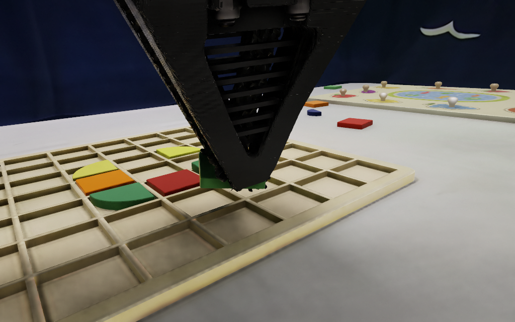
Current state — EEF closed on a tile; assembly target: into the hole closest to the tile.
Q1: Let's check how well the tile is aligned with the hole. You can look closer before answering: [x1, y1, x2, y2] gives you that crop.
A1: [150, 120, 320, 290]
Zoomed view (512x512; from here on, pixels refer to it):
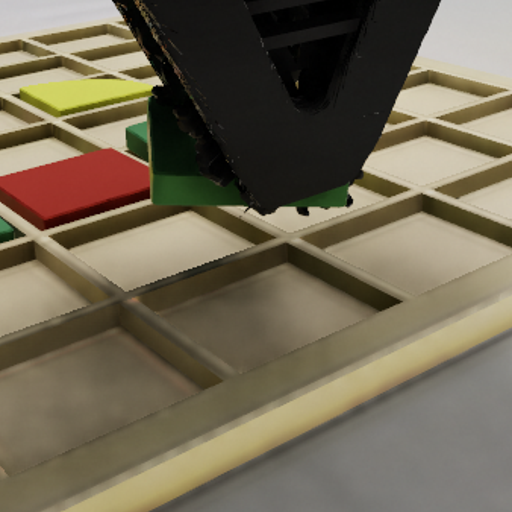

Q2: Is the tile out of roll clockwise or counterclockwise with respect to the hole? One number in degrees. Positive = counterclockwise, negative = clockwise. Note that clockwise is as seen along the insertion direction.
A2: -28

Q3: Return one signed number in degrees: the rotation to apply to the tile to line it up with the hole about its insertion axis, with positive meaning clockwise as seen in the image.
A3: -28

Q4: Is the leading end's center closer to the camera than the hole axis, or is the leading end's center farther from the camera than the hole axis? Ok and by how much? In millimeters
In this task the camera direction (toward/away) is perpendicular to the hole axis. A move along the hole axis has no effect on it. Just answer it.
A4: 6.8 mm farther

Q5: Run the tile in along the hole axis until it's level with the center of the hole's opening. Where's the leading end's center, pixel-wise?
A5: (249, 279)

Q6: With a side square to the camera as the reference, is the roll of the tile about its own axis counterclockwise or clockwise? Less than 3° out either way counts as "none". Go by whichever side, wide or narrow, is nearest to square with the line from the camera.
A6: counterclockwise

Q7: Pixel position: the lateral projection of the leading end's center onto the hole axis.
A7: (258, 179)

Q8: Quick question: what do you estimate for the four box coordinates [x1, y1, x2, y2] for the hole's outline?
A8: [133, 241, 404, 375]

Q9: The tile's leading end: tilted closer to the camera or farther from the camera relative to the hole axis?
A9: farther

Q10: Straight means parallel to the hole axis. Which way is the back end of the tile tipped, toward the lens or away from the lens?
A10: Toward the lens

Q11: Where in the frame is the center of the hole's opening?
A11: (266, 299)

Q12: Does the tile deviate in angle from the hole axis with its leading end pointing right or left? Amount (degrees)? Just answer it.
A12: 8° left

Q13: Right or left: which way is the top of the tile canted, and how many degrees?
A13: Right, 8 degrees

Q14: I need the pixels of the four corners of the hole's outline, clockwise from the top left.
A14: (133, 297), (287, 241), (404, 302), (240, 375)
